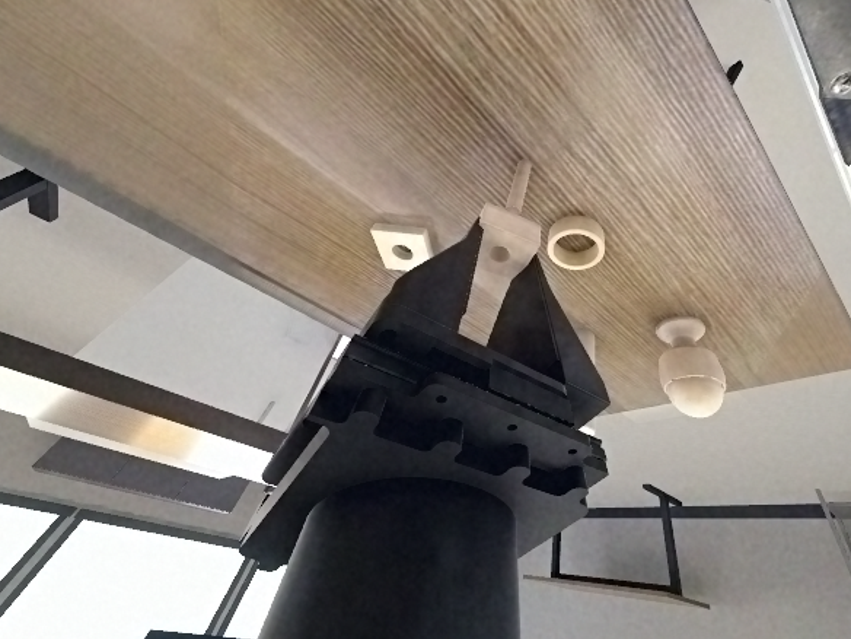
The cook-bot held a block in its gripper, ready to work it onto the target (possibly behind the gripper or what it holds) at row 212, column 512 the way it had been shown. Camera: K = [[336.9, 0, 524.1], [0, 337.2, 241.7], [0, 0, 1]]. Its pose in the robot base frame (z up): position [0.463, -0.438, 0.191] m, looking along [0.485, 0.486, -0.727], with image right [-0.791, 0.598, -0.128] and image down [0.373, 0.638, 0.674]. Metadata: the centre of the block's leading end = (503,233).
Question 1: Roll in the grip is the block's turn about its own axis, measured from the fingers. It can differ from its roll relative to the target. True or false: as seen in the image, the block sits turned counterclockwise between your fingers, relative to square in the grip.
True
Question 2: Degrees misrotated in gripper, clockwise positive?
-12°
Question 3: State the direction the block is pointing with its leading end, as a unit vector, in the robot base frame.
[0.07, 0.00, -1.00]
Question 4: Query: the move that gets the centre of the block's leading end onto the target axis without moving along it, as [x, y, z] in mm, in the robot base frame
[-3.2, -0.7, 0.0]
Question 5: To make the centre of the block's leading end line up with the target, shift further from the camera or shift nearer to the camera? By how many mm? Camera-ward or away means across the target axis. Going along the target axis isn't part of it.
Nearer, 2.9 mm
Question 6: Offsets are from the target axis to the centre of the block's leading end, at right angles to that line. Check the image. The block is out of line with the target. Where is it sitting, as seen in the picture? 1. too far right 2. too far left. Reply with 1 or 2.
2
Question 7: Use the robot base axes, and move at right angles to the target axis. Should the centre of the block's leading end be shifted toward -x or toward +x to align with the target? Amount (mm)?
-x, 3.2 mm
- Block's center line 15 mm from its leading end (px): (499,253)
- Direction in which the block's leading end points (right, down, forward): [0.08, -0.64, 0.76]
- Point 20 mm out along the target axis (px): (505,237)
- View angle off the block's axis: 40 deg
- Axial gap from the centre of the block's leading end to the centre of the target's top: 14.7 mm
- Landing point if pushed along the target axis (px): (508,215)
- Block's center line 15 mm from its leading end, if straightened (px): (498,254)
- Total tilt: 4 deg
